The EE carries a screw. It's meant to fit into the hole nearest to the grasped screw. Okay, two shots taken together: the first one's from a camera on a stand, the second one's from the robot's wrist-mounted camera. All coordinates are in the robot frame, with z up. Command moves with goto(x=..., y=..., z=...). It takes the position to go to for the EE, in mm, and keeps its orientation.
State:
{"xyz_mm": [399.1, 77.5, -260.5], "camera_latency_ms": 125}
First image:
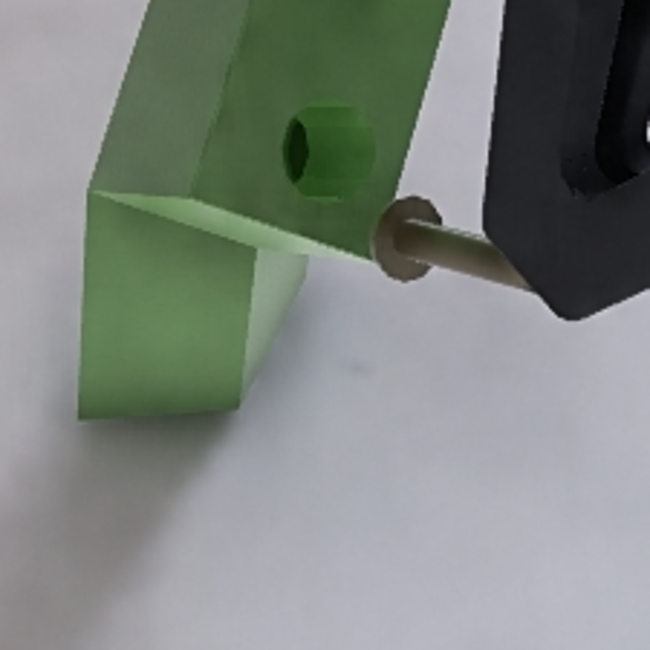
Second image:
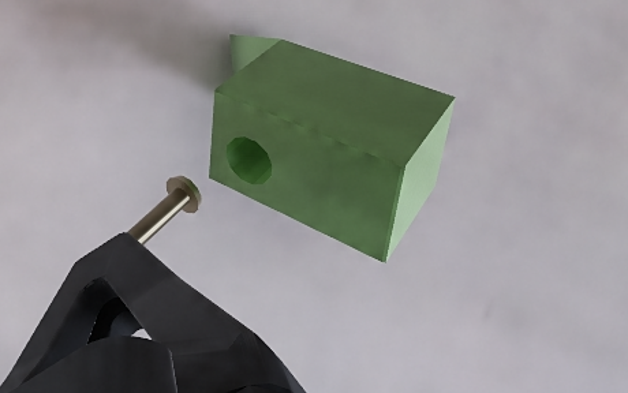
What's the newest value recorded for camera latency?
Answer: 125 ms
